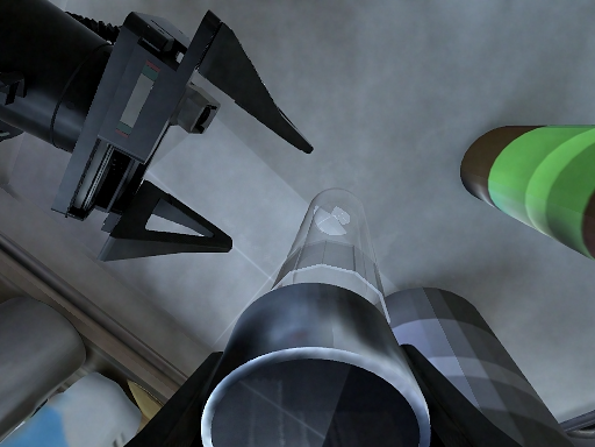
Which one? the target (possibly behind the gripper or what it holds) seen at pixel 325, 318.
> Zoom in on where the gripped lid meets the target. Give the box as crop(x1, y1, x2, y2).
crop(130, 97, 480, 447)
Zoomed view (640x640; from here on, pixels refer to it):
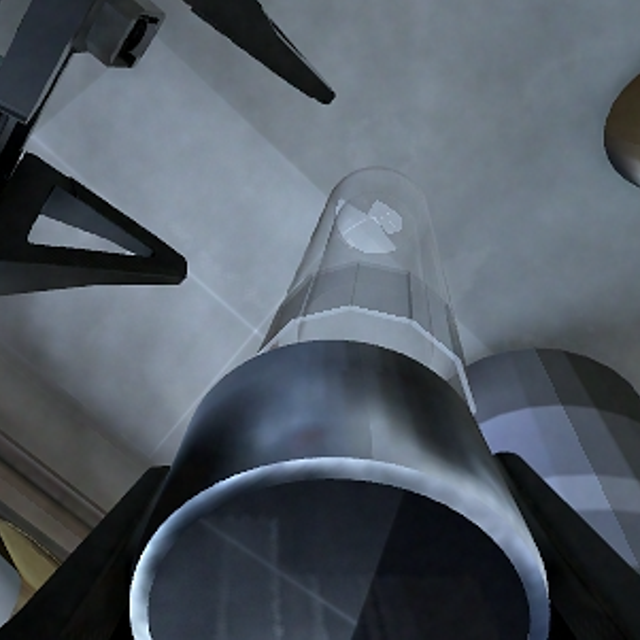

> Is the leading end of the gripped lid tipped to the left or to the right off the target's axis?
Left

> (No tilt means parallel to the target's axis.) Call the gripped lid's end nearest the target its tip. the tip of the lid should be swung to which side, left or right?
right

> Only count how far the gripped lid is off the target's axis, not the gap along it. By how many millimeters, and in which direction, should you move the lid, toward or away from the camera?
1.4 mm away from the camera

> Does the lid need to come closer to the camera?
No.

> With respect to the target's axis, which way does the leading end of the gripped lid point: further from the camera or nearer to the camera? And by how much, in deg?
Further, 6 deg

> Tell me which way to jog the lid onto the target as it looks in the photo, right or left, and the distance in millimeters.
Right, 3.8 millimeters

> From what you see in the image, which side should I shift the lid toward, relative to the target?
The right

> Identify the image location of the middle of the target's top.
(357, 404)

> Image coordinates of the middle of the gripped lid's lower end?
(332, 476)

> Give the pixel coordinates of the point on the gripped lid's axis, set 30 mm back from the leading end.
(335, 626)

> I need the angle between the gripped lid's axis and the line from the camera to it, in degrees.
44 deg

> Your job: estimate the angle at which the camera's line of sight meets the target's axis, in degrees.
41 deg

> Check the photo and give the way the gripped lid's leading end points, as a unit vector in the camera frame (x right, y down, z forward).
[0.04, -0.27, 0.96]

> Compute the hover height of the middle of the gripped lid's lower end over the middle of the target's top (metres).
0.0249 m

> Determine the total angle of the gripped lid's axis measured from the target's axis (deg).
10 deg
